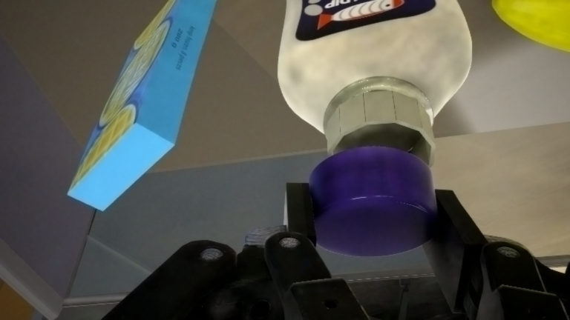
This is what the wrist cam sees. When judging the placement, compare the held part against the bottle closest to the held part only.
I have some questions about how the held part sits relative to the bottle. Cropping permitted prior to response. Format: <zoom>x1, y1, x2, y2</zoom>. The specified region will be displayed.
<zoom>240, 60, 470, 290</zoom>
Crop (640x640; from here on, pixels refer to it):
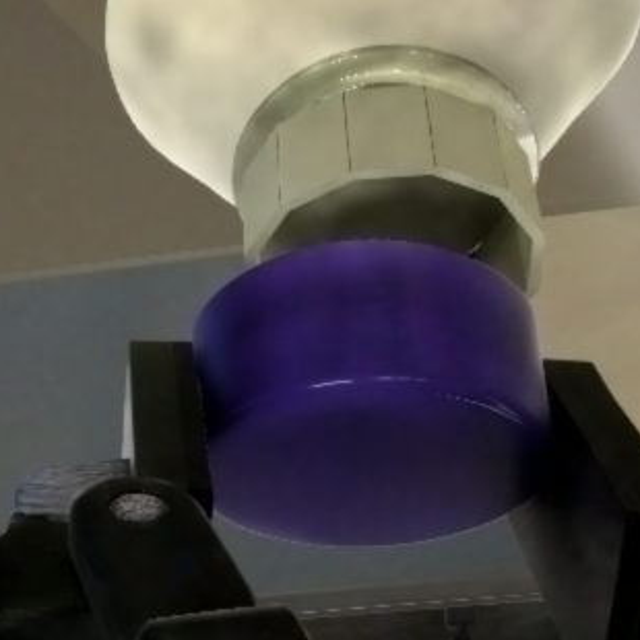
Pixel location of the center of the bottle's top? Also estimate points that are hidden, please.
[393, 274]
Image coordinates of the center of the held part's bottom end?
[357, 340]
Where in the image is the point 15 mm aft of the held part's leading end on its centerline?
[365, 455]
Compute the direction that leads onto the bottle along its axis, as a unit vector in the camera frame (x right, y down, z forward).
[0.04, -0.74, 0.67]
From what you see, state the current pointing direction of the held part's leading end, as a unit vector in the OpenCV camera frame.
[0.02, -0.83, 0.56]
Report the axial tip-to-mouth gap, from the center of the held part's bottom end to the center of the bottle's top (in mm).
10.3 mm
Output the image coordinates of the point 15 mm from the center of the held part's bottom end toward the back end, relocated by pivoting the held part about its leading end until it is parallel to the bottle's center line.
[365, 445]
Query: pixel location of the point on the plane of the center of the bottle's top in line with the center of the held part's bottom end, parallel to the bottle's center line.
[351, 275]
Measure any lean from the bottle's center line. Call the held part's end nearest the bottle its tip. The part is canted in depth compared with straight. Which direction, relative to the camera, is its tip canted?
Toward the camera
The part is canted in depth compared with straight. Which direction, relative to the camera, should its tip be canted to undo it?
Away from the camera
